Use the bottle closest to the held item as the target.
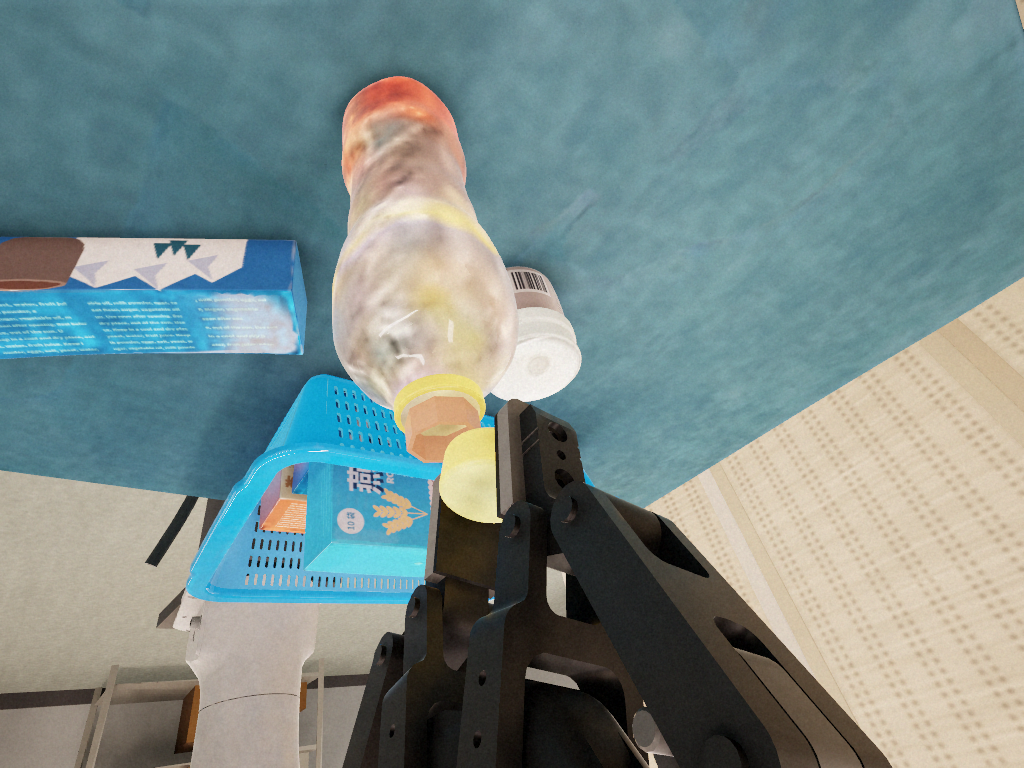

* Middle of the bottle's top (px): (445, 443)
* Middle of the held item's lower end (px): (492, 458)
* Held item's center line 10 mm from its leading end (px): (490, 484)
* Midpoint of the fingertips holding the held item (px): (498, 465)
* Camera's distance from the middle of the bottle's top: 16.5 cm
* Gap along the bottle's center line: 9.1 mm
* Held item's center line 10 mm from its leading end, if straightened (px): (498, 487)
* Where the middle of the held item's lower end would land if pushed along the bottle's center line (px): (487, 434)

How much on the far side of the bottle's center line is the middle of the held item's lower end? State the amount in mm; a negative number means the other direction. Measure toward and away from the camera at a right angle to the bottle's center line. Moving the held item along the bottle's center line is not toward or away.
-0.3

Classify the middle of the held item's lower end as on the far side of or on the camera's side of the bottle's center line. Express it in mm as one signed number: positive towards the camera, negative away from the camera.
0.3

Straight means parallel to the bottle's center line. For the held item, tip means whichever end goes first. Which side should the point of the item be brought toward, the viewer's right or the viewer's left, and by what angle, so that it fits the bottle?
The viewer's left, 13°

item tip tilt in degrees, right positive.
13

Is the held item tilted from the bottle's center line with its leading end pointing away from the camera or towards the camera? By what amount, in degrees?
Away, 11°
